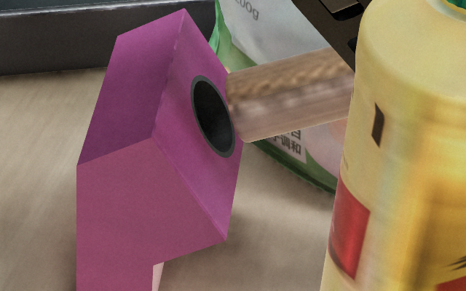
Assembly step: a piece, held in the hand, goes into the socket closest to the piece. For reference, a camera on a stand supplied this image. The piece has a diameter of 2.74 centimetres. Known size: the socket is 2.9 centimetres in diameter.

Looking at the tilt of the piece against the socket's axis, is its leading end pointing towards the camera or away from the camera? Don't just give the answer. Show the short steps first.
If it were straight, the piece would be seen about 68° from end-on
It's seen about 76° from end-on
Its tail end leans 76 - 68 = 8° away from the camera, so its leading end points towards the camera
Final answer: towards
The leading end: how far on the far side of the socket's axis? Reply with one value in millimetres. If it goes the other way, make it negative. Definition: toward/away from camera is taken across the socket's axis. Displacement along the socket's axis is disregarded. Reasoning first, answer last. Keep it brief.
Leading end at (236, 108), socket at (213, 116)
Gap along the axis ≈ 9.8 mm
Pushed straight in, it lands at (213, 116)
Its miss has a component of 0.5 px away from the camera
Scale that way ≈ 1.03 px/mm
Offset = 0.5 / 1.03 = 0.5 mm
Final answer: 0.5
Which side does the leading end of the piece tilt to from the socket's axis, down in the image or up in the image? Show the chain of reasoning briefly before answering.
Leading end at (236, 108)
30 mm back along its center line: (311, 88)
If it were straight, that would be at (306, 81)
The difference has a component of 8.4 px down in the image
At about 2.68 px/mm, that's 8.4 / 2.68 = 3.1 mm
Its tail end leans asin(3.1 / 30) = 6° that way, so its leading end points up in the image
Final answer: up
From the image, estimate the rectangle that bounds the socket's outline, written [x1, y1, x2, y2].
[193, 80, 232, 152]
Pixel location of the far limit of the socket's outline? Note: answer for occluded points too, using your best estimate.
(226, 111)
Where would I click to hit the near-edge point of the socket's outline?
(198, 121)
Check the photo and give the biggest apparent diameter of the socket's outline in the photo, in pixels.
76 px
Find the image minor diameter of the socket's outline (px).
30 px
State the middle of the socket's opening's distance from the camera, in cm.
55.1 cm
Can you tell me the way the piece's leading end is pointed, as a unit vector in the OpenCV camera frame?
[-0.94, 0.24, 0.25]
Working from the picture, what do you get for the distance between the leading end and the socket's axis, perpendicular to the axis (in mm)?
0.5 mm
